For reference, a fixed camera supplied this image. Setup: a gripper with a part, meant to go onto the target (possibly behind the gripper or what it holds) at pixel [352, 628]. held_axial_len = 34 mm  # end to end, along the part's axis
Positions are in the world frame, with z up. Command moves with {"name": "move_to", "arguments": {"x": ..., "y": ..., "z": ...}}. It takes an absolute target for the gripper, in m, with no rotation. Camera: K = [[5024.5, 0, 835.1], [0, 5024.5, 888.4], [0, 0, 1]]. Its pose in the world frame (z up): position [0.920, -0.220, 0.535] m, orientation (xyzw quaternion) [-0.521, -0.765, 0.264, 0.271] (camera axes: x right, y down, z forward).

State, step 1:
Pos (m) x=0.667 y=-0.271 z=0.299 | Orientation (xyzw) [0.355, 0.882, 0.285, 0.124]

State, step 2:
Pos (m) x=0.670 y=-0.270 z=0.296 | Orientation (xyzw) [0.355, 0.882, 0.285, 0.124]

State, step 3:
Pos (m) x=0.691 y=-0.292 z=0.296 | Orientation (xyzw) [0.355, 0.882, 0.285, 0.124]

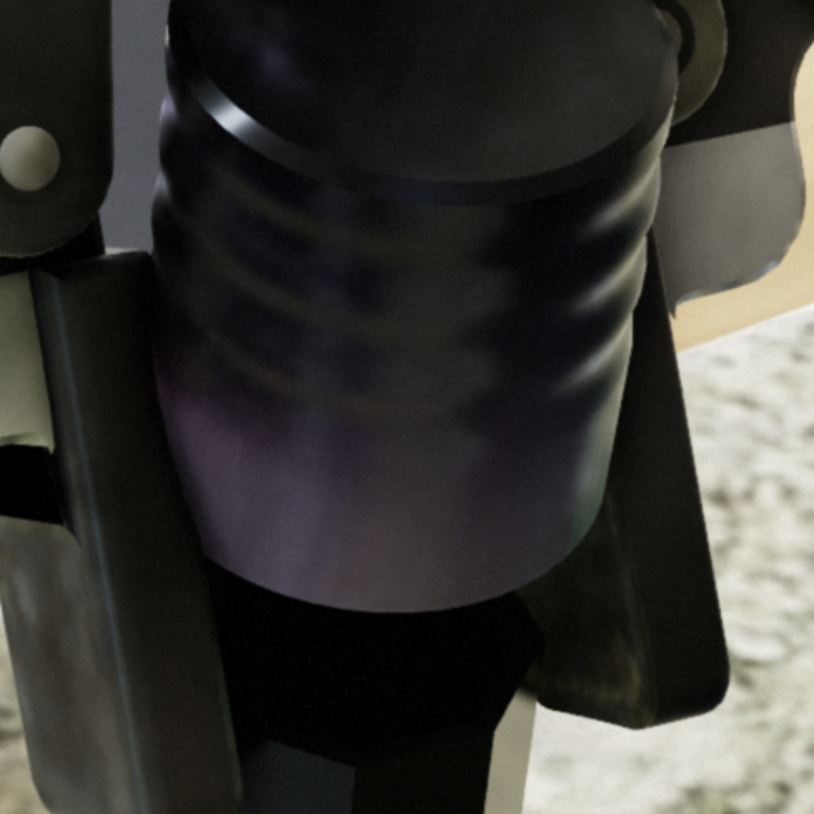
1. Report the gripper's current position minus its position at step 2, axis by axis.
x=0.021 y=-0.022 z=0.000
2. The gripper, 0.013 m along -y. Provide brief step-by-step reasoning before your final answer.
Now at x=0.691 y=-0.292 z=0.296
Move by x=0.000 y=-0.013 z=0.000
x: 0.691 + 0.000 = 0.691
y: -0.292 - 0.013 = -0.305
z: 0.296 + 0.000 = 0.296
Final answer: {"name": "move_to", "arguments": {"x": 0.691, "y": -0.305, "z": 0.296}}
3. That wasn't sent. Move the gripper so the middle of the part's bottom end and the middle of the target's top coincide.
{"name": "move_to", "arguments": {"x": 0.694, "y": -0.291, "z": 0.283}}
